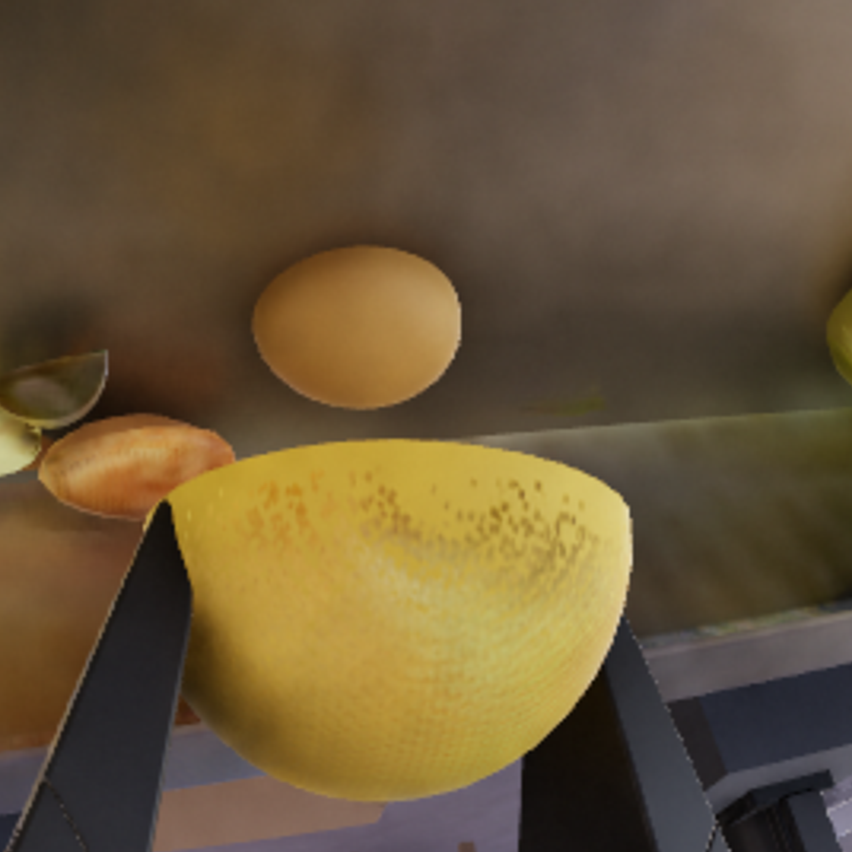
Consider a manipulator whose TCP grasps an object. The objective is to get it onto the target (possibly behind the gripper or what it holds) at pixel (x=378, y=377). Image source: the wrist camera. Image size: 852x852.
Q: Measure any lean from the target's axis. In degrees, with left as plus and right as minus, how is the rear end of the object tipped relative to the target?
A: +16.6°
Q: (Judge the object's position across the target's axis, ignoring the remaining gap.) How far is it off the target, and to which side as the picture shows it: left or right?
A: 5 mm to the left
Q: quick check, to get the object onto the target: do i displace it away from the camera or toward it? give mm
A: away from the camera, 7 mm
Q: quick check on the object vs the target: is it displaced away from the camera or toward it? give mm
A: toward the camera, 7 mm
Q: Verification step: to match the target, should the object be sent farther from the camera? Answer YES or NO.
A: YES
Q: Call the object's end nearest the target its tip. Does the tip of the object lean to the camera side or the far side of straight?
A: It leans to the camera side, by 9.8°.
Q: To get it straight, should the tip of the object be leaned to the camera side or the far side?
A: Lean it 9.8° to the far side.
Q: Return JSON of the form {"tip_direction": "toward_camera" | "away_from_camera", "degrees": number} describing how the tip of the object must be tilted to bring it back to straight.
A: {"tip_direction": "away_from_camera", "degrees": 9.8}
